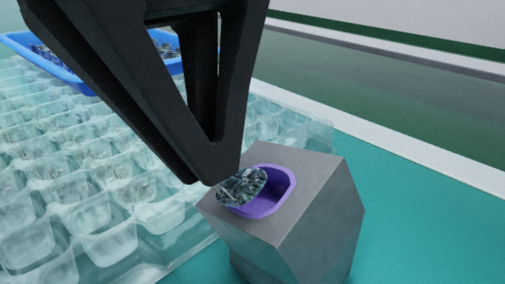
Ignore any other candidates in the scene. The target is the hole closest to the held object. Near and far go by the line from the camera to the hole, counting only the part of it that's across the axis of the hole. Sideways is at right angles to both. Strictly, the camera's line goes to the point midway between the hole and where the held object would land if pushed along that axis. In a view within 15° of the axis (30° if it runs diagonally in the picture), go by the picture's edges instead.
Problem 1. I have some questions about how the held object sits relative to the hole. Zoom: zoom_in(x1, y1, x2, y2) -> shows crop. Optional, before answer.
zoom_in(210, 110, 340, 240)
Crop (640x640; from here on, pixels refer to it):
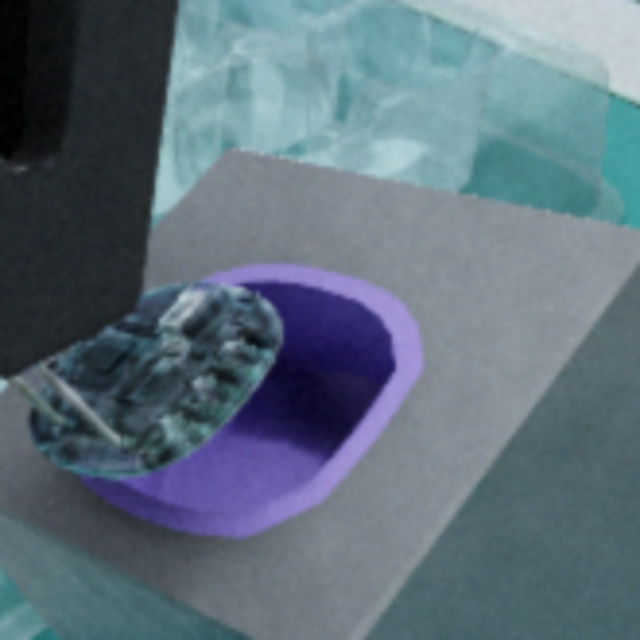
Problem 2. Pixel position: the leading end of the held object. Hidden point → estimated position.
(155, 378)
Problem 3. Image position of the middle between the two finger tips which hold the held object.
(8, 340)
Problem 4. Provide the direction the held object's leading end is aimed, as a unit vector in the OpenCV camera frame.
[0.50, 0.75, 0.43]
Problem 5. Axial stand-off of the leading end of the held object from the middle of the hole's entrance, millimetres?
8.1 mm
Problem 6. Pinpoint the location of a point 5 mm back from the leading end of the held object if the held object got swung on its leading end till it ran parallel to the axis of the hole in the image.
(128, 337)
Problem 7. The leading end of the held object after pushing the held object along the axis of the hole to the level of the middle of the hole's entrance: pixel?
(197, 441)
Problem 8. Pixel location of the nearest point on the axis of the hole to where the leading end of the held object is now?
(200, 324)
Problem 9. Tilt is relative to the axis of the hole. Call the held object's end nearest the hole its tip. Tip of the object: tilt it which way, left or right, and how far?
2° to the left
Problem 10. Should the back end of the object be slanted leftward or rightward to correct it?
It should be slanted rightward.
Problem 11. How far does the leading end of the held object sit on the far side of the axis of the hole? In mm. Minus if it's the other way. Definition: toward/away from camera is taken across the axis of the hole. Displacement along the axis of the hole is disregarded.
-3.0
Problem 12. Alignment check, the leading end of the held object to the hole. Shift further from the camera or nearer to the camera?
Further
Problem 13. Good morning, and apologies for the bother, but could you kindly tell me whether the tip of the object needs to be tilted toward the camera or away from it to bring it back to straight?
Away
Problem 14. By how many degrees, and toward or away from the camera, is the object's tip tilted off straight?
6 degrees, toward the camera.
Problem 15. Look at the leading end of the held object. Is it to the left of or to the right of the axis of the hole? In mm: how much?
5.6 mm left
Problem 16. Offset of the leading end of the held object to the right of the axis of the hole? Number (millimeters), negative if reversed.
-5.6
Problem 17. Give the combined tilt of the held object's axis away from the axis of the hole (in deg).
7
